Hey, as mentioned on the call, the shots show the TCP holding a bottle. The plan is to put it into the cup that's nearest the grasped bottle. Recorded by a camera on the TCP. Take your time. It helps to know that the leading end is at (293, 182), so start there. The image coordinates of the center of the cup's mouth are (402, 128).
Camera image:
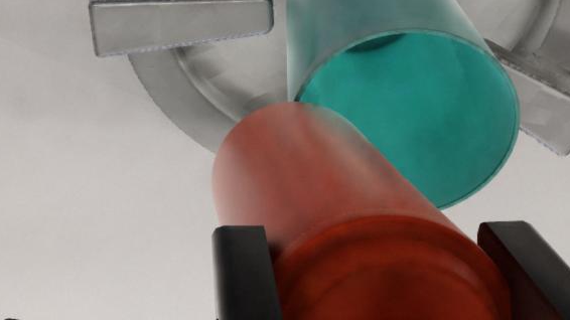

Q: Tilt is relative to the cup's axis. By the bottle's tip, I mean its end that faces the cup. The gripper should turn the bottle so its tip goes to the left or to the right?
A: So the tip goes to the right.
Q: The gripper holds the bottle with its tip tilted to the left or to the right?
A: The tip is tilted to the left.
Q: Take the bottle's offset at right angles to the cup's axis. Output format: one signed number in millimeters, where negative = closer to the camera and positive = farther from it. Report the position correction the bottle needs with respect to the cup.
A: -2
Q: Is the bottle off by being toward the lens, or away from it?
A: Away from the lens, 2 mm.
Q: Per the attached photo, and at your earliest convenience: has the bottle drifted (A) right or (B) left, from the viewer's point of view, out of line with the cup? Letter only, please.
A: B
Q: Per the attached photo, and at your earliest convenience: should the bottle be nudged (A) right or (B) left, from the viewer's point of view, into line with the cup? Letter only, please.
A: A
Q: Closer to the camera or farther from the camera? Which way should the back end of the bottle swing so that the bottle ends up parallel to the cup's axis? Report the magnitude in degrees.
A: Farther, 20°
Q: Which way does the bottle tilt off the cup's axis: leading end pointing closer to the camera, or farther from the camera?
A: Farther
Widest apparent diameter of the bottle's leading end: 167 px
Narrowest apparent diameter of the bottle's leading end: 160 px
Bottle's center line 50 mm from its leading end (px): (339, 257)
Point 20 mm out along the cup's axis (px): (420, 183)
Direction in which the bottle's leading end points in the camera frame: [0.05, -0.11, 0.99]
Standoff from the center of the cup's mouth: 9 mm
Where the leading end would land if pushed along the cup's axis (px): (290, 157)
